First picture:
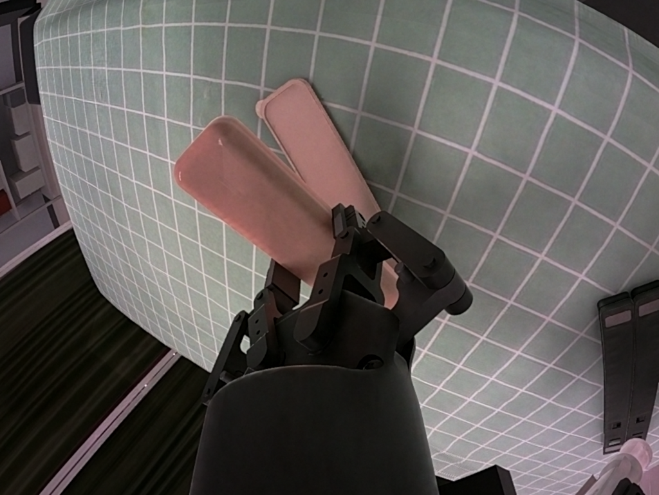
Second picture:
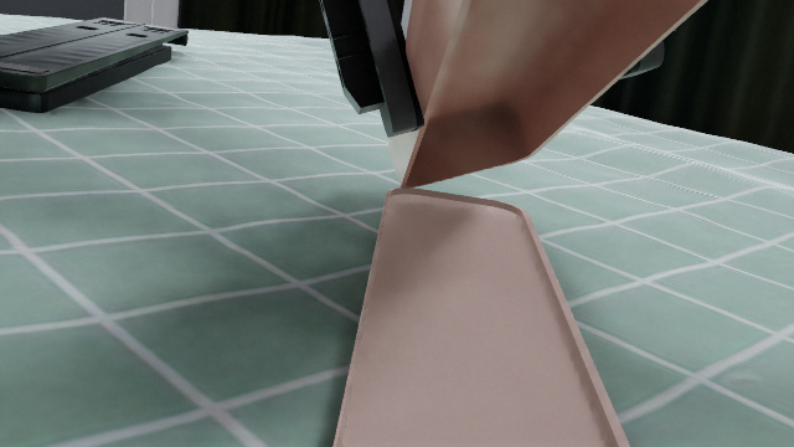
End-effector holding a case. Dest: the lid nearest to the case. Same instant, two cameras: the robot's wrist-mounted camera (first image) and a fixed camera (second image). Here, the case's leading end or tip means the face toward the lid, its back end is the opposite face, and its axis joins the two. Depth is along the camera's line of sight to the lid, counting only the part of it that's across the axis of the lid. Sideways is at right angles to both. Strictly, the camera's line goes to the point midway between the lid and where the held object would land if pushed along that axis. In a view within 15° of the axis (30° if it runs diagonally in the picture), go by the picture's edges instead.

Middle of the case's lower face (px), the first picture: (314, 236)
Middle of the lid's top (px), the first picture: (341, 203)
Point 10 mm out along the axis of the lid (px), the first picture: (336, 209)
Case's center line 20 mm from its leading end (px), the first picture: (317, 256)
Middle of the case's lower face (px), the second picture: (521, 104)
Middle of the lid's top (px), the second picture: (475, 303)
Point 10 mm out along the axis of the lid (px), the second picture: (483, 261)
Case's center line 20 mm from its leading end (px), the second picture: (496, 14)
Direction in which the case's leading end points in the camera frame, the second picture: [0.25, 0.96, -0.09]
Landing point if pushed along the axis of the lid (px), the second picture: (483, 300)
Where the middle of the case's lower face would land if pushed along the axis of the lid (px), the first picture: (341, 207)
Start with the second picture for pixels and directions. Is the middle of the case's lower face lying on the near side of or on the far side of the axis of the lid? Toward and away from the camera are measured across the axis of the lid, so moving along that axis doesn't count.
Far side
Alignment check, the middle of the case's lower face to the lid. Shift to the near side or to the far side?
Near side
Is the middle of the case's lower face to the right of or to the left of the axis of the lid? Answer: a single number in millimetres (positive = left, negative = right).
-1.7
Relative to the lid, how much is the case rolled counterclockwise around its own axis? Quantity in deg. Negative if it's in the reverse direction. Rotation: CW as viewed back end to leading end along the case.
+6
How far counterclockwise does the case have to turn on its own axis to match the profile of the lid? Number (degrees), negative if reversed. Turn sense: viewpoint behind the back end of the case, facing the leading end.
-6
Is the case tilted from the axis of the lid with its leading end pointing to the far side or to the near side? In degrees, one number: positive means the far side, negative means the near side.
-19
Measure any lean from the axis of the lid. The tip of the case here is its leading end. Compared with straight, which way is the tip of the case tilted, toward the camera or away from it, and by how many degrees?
Toward the camera, 19°
